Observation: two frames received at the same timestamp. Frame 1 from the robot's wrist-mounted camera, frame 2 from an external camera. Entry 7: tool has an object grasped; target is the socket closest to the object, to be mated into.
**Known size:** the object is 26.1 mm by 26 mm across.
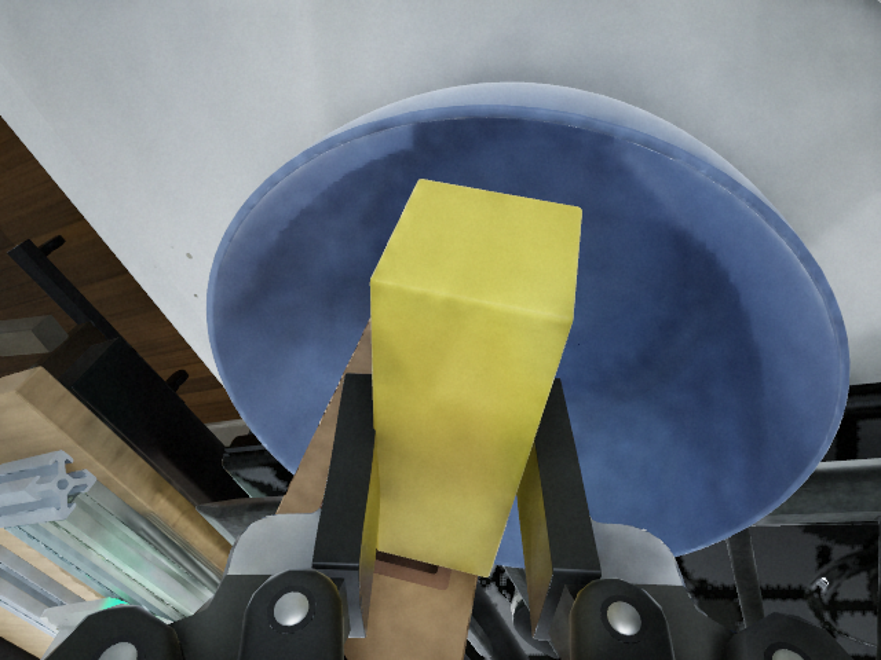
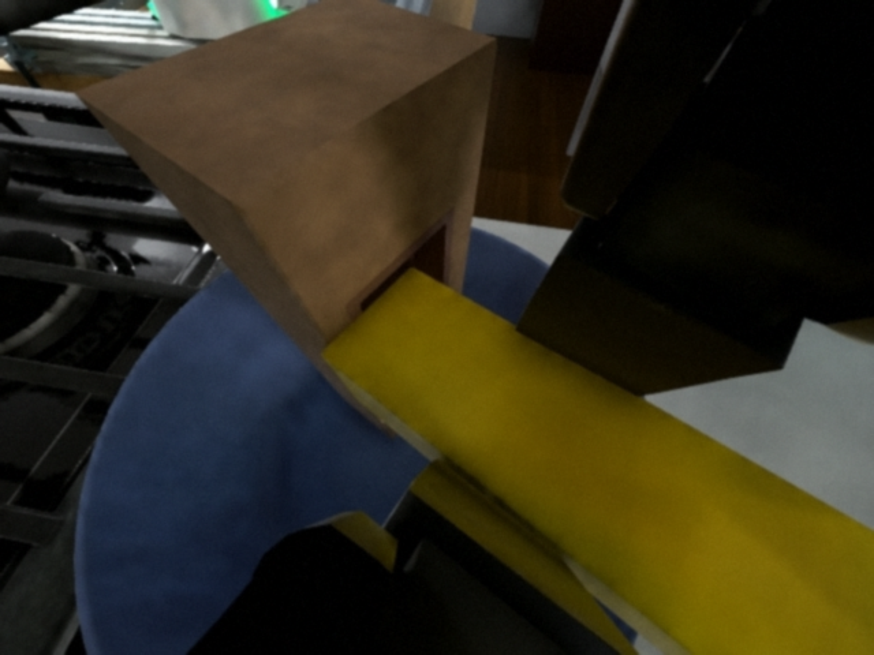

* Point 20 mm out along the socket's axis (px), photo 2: [478, 342]
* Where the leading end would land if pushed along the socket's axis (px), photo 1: [443, 515]
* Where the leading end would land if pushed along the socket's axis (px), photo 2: [376, 334]
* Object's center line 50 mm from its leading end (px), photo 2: [588, 483]
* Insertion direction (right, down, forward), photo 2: [-0.79, -0.54, 0.28]
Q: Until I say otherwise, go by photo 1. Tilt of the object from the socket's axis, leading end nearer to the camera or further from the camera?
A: Further
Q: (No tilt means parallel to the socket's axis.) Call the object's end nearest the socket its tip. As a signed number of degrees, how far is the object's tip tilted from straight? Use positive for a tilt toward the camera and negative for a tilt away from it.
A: -4°
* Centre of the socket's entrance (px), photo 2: [410, 297]
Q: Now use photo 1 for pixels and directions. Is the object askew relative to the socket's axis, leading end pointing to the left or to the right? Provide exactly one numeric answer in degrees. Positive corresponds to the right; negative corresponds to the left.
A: 0
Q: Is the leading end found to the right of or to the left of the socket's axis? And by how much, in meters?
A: Right, 0.0123 m
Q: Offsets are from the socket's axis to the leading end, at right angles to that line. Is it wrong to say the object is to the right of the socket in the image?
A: No
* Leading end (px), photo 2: [381, 337]
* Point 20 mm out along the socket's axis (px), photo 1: [395, 456]
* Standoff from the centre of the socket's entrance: 0.0015 m
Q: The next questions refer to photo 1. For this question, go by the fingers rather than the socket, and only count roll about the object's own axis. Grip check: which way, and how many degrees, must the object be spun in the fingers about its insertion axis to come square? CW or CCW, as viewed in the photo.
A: CCW 12°
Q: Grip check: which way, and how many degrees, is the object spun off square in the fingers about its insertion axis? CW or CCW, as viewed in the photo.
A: CW 12°
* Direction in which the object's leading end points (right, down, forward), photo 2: [-0.79, -0.50, 0.34]
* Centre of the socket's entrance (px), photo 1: [393, 506]
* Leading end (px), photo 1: [444, 512]
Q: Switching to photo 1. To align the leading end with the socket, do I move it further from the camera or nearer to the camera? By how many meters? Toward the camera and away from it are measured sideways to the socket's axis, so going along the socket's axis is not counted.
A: Further, 0.0012 m
